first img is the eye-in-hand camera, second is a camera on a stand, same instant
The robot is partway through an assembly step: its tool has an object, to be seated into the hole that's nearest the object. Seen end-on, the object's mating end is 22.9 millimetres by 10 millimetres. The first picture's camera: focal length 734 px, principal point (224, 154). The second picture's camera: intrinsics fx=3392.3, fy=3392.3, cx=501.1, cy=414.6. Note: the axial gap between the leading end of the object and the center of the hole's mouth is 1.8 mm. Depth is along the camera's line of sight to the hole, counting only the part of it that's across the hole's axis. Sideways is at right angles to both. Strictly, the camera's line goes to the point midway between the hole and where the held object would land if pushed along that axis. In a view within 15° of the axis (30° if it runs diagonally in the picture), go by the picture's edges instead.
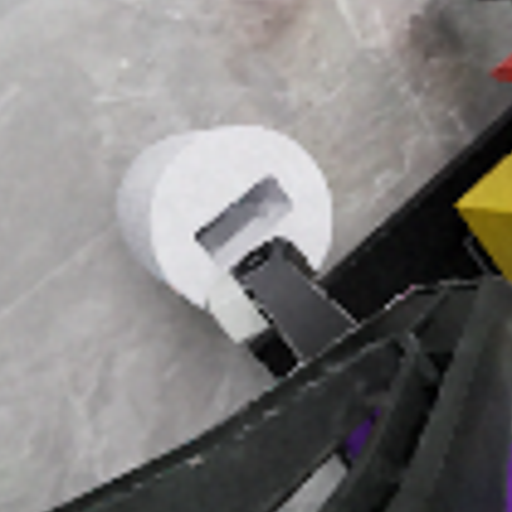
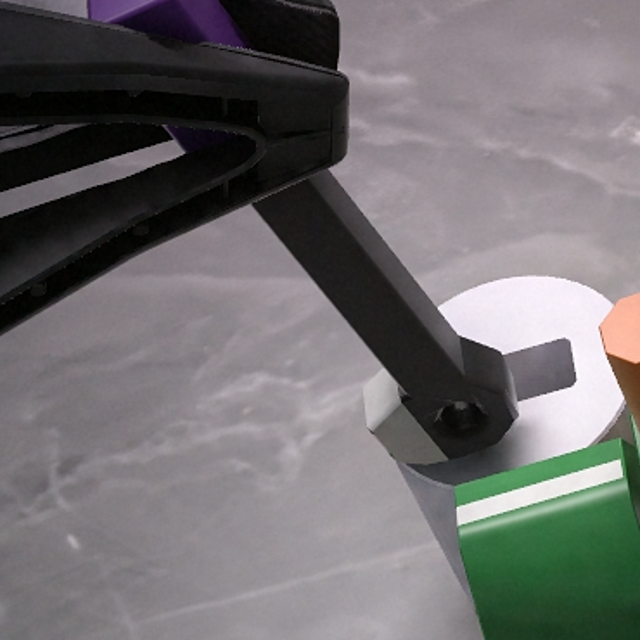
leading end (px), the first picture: (252, 274)
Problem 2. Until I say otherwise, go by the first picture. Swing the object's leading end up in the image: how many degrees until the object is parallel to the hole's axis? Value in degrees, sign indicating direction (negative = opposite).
-8
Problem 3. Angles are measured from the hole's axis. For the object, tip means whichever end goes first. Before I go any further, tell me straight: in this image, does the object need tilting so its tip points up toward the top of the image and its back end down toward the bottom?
No
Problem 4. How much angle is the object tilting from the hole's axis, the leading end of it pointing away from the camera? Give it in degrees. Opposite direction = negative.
5
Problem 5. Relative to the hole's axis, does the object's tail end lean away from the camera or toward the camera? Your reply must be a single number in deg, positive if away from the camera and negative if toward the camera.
-5
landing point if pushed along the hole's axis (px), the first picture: (250, 273)
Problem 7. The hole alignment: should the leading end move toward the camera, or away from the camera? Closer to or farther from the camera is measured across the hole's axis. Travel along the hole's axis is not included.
toward
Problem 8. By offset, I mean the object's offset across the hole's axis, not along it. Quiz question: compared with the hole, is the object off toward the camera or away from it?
Away from it
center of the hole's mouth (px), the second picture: (504, 379)
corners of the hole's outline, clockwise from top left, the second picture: (433, 374), (569, 335), (577, 385), (439, 423)
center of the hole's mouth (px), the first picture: (245, 220)
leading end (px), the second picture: (470, 432)
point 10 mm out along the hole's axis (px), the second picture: (487, 342)
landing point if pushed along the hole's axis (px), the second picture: (473, 439)
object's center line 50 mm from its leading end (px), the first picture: (315, 350)
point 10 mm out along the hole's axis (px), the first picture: (260, 224)
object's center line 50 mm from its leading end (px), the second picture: (325, 253)
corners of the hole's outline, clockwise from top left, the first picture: (192, 235), (270, 171), (296, 207), (219, 271)
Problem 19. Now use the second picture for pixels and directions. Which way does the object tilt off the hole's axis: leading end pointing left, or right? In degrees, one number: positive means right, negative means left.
9
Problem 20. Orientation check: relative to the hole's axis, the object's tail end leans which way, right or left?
left
